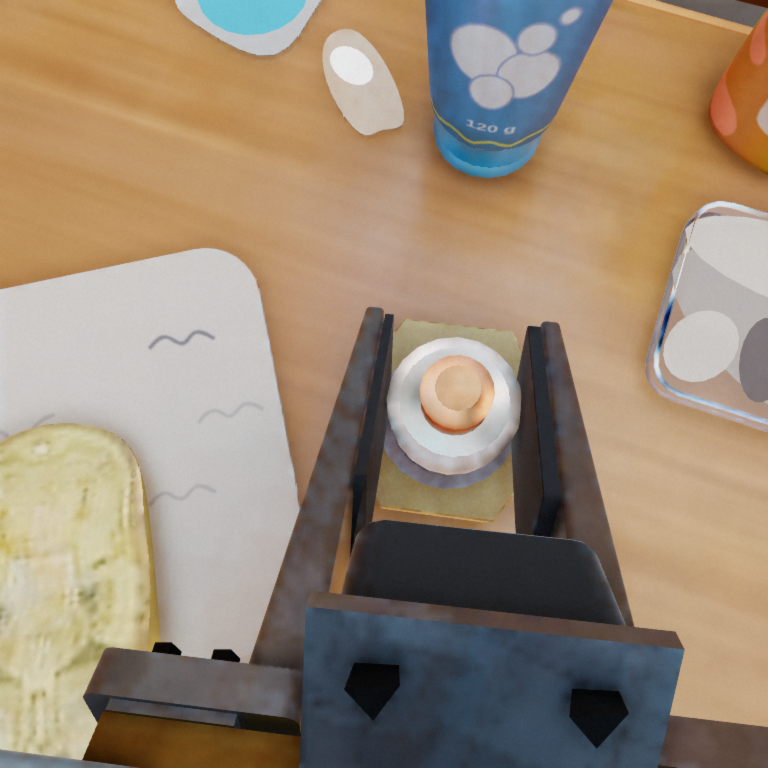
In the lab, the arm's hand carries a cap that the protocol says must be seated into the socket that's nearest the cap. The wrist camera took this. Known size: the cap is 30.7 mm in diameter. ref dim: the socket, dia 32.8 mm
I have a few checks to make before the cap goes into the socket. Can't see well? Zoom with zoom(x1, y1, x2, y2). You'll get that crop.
zoom(290, 270, 560, 540)
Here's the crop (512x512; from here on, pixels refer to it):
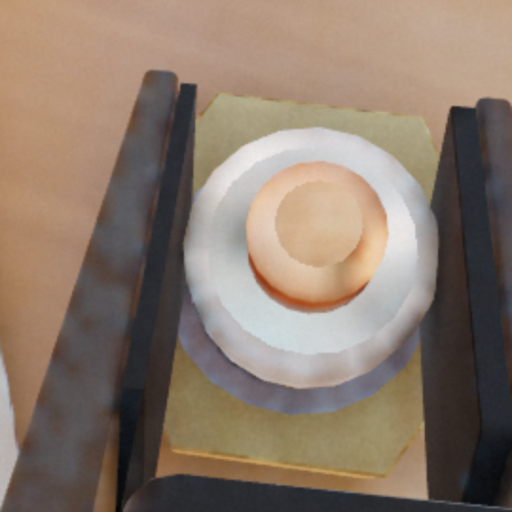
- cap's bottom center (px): (305, 272)
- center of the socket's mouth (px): (299, 278)
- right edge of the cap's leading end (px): (423, 270)
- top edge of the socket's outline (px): (297, 171)
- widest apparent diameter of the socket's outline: 219 px
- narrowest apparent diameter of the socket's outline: 212 px
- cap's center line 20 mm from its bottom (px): (312, 248)
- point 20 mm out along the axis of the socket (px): (308, 255)
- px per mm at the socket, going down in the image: 6.5
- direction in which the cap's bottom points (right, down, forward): [0.06, 0.19, 0.98]
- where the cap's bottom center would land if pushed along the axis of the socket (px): (296, 295)
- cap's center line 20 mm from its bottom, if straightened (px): (317, 245)
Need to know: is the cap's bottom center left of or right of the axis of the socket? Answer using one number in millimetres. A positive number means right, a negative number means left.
-1
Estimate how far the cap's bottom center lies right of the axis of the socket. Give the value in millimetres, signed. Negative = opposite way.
-1
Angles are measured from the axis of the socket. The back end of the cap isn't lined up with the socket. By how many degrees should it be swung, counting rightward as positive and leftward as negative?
+2°
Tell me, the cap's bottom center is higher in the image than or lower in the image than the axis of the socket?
lower
